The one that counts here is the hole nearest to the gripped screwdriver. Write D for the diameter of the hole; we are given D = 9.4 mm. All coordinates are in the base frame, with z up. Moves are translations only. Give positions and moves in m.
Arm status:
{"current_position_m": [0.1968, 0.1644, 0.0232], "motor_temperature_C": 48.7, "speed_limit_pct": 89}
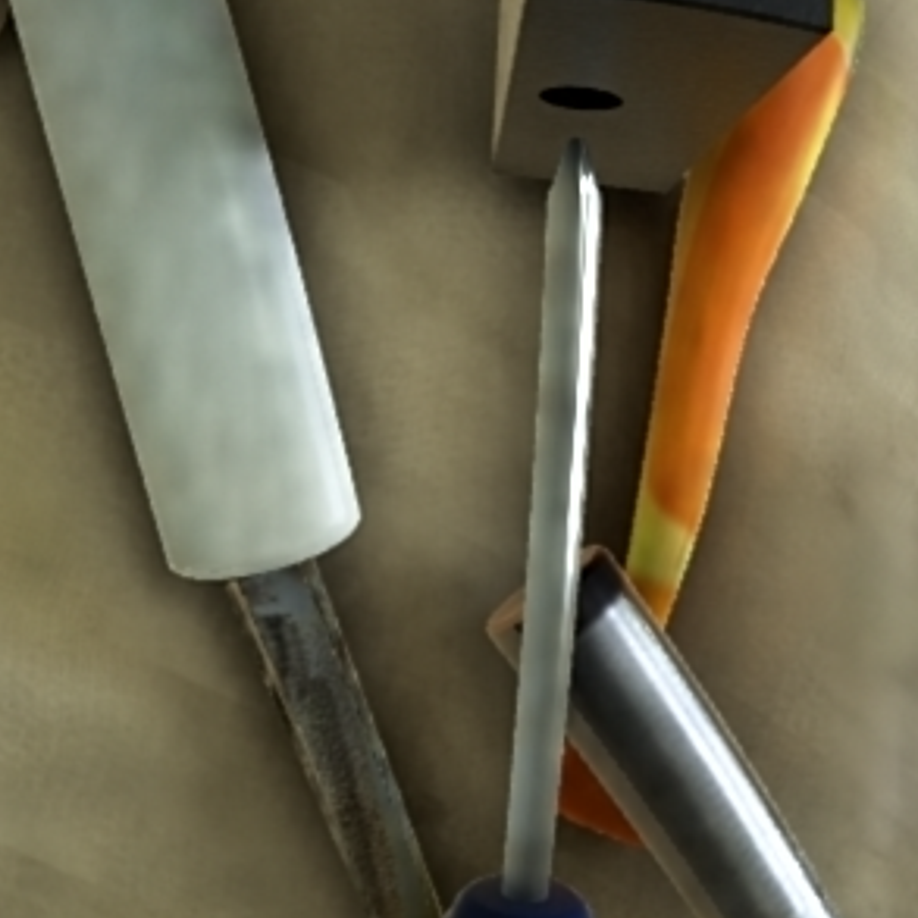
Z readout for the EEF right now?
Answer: 0.0232
